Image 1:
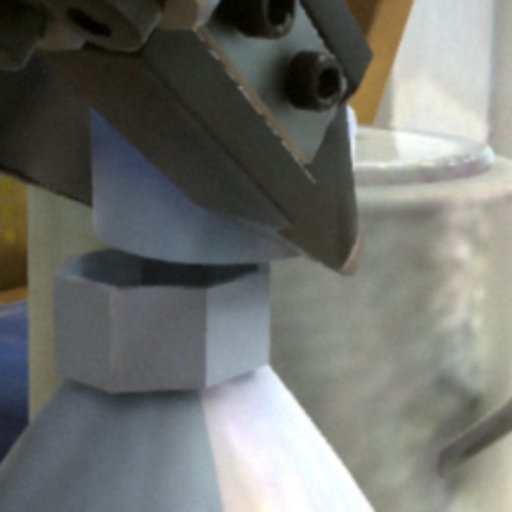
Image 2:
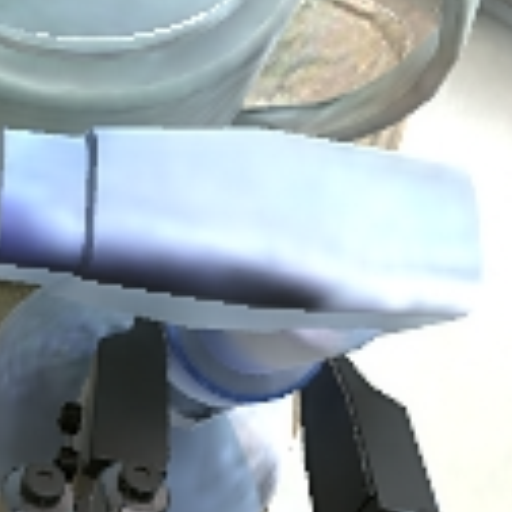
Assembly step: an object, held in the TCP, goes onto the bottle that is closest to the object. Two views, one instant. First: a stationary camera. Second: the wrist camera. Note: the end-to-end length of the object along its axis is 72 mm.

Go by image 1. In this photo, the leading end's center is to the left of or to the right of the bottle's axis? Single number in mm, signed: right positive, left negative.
+7
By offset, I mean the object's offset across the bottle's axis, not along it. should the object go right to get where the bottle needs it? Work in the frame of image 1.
no
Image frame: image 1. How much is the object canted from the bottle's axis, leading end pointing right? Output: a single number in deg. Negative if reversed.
0
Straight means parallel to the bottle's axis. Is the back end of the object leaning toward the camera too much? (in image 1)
Yes
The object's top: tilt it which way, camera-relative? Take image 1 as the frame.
Away from the camera.
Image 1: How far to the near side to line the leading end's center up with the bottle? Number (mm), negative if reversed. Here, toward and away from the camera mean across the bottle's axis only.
+2
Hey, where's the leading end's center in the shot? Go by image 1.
[227, 220]
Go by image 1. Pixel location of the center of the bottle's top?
[169, 263]
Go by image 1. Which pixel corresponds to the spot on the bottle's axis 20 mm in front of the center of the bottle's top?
[169, 108]
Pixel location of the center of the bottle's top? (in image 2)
[195, 355]
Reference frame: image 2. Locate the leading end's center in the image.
[227, 325]
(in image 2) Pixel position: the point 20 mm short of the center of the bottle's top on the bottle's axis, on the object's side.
[219, 331]
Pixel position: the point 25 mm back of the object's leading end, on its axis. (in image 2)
[271, 306]
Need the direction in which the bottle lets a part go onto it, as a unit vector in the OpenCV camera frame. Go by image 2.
[-0.32, 0.46, 0.83]
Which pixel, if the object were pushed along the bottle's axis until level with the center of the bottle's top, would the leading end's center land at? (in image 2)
[221, 331]
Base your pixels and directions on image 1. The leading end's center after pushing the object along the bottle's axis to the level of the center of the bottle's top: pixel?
[226, 259]
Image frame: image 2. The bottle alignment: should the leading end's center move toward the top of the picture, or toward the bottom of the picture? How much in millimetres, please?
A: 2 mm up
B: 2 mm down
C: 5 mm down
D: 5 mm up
C
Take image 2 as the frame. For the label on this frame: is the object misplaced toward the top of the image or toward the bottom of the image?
Top
